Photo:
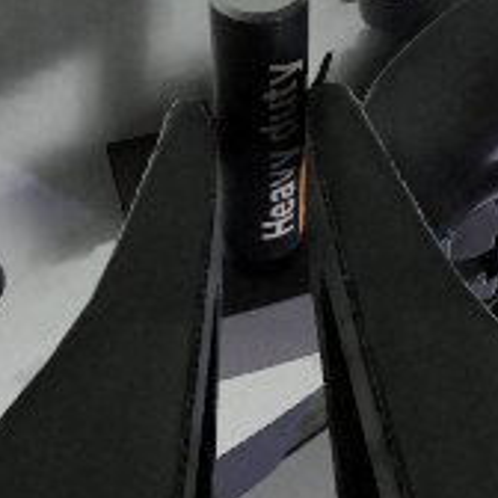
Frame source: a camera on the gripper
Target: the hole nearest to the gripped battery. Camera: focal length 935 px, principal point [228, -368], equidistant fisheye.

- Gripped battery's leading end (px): [262, 235]
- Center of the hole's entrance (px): [262, 241]
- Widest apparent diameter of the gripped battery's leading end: 77 px
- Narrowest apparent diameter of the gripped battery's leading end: 59 px
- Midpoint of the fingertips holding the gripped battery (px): [260, 124]
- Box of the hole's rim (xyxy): [220, 205, 304, 277]
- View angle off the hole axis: 22 degrees
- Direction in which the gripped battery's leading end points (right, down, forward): [0.03, 0.95, 0.32]
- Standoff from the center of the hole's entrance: 1 mm
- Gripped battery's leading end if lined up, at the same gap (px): [262, 237]
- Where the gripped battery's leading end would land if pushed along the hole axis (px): [262, 239]
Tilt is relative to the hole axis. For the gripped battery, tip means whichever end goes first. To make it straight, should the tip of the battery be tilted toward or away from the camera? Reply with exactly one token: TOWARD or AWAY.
AWAY
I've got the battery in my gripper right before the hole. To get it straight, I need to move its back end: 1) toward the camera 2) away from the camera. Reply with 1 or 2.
1
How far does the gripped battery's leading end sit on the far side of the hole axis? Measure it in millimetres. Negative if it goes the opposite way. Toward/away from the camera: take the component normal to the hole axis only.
0
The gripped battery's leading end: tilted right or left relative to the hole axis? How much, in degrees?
Right, 1 degree
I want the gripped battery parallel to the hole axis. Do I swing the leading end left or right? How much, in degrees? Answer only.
Left, 1 degree
